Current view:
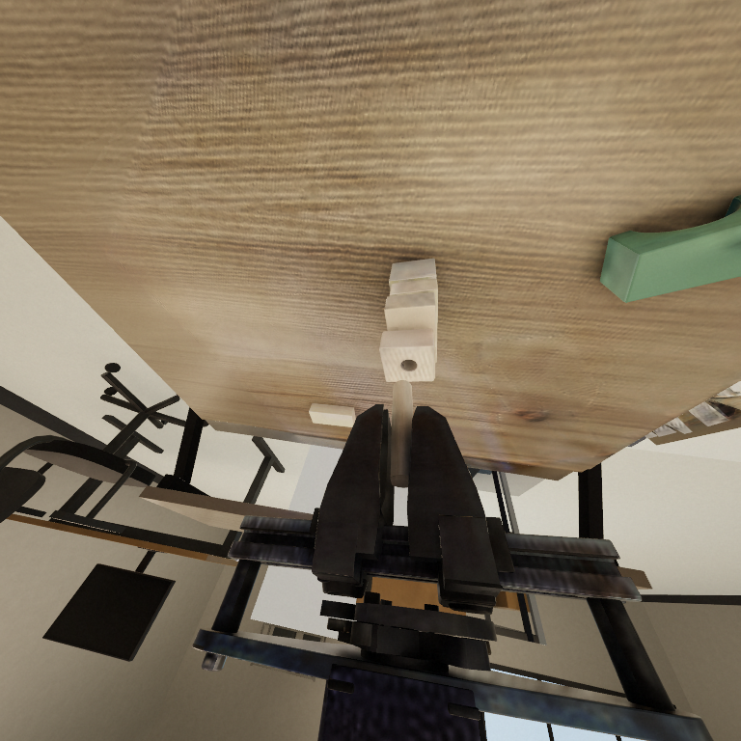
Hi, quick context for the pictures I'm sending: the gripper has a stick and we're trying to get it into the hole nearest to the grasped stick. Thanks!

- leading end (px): (402, 386)
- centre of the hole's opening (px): (408, 365)
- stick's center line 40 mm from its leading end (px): (402, 460)
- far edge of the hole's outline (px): (408, 371)
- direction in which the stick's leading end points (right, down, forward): [0.11, -0.63, 0.77]
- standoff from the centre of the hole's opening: 23.6 mm
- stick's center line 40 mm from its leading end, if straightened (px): (396, 466)
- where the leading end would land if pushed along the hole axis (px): (404, 355)
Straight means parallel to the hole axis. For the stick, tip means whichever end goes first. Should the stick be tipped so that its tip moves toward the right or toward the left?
Its tip should move toward the right.
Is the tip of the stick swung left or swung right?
It's swung left.
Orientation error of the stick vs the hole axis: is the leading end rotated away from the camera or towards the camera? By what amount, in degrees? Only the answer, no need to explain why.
away, 7°
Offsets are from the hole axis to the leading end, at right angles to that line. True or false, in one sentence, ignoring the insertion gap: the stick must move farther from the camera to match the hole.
True, it must move farther from the camera.
